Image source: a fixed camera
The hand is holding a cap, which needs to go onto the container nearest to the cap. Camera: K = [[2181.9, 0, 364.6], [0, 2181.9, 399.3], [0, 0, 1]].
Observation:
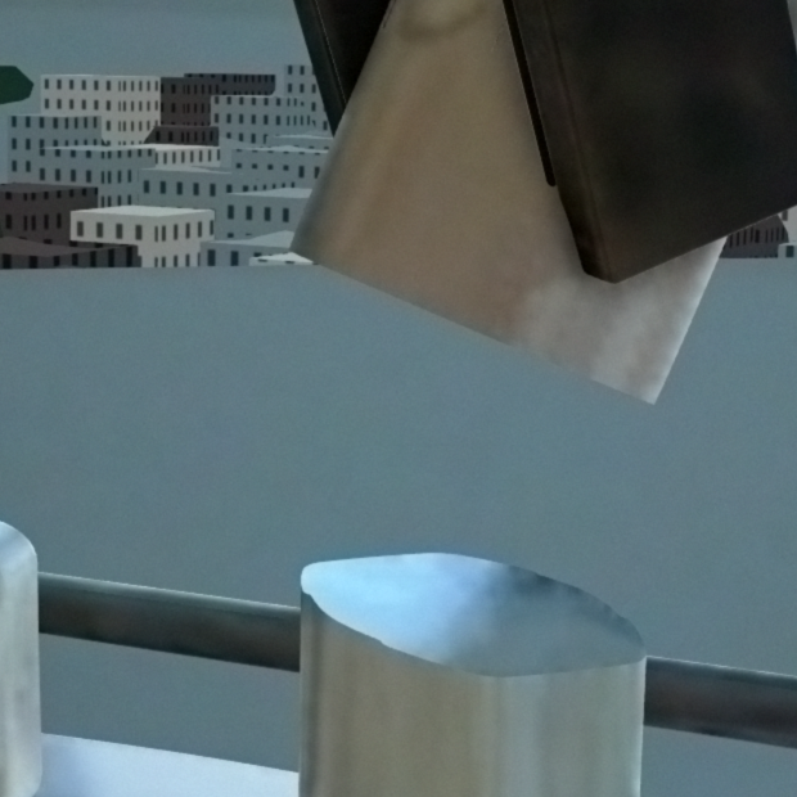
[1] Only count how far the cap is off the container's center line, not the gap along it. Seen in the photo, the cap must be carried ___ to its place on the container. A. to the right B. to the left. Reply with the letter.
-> A
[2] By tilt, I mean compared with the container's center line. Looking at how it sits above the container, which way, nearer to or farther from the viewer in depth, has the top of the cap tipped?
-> Away from the viewer
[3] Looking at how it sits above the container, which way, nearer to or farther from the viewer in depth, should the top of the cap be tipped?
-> Toward the viewer
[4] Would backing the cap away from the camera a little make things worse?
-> Yes
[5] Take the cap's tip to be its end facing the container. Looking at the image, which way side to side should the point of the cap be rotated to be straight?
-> Right
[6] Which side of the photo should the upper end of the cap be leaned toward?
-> The left.
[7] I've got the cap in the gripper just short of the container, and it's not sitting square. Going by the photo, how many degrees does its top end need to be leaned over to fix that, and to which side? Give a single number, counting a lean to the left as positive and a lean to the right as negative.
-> 21°
